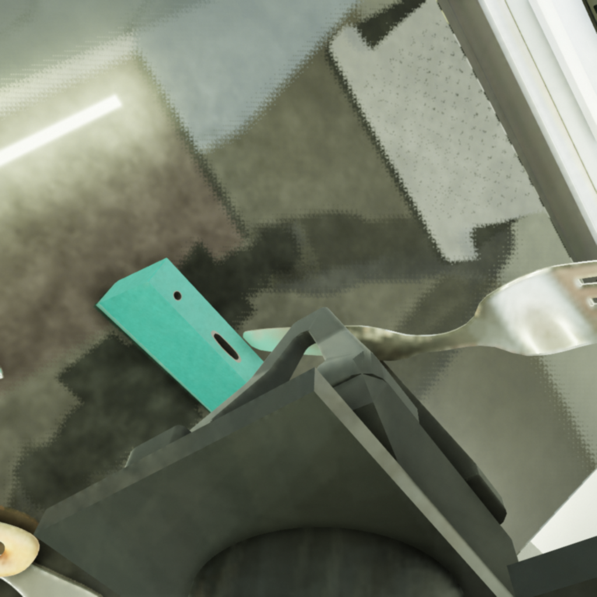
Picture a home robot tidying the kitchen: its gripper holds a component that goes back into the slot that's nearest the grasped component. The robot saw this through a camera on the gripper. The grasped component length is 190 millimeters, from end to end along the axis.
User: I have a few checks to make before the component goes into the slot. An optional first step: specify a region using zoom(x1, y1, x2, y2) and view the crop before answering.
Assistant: zoom(170, 280, 310, 420)
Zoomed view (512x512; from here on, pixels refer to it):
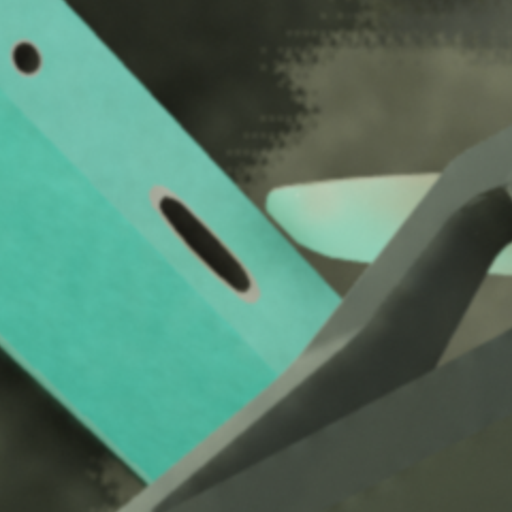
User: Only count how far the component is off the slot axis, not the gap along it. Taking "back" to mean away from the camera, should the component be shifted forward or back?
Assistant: forward
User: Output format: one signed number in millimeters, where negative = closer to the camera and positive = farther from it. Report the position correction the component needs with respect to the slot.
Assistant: -10.1
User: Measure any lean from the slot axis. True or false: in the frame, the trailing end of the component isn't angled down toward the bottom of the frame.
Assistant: False
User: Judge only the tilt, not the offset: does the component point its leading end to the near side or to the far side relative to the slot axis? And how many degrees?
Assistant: Far side, 14°
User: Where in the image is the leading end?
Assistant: x=283, y=224
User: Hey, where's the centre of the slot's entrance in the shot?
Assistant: x=205, y=245
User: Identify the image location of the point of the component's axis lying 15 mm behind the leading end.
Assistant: x=349, y=223
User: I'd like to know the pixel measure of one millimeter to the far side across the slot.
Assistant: 6.5
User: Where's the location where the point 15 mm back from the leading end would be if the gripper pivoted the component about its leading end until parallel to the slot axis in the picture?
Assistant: x=371, y=201
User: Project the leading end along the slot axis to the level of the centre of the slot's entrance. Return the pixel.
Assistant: x=266, y=229
